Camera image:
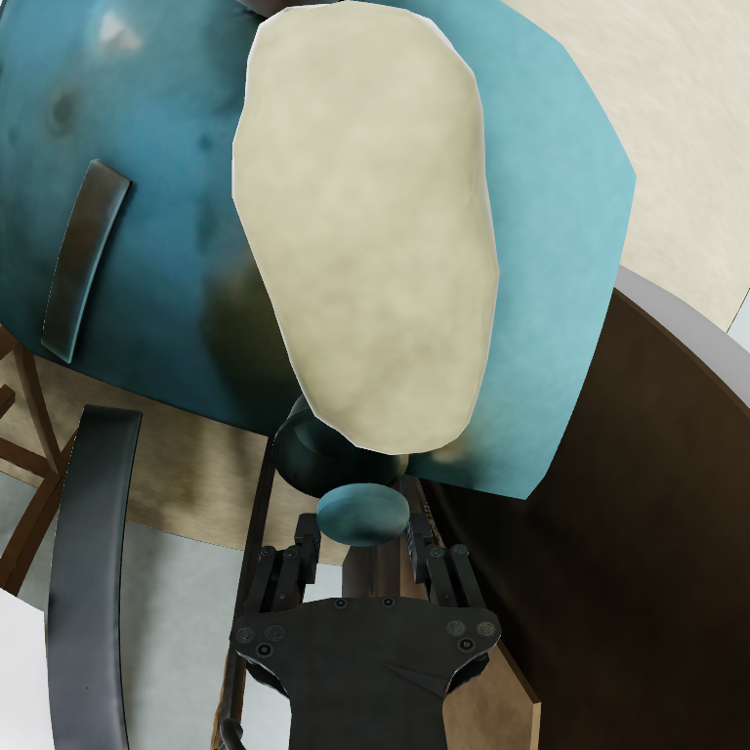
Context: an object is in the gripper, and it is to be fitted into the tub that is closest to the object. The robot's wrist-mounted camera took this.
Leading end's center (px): (363, 507)
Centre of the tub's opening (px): (339, 461)
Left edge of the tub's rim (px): (279, 459)
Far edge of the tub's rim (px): (340, 497)
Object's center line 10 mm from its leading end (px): (363, 524)
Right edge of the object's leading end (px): (407, 507)
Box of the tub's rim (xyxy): [280, 415, 401, 497]
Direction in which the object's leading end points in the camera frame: [-0.03, -0.58, 0.81]
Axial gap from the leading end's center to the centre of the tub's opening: 26.7 mm
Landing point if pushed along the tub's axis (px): (362, 466)
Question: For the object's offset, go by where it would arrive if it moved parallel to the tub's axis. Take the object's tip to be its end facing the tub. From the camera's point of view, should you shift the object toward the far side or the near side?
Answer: The near side
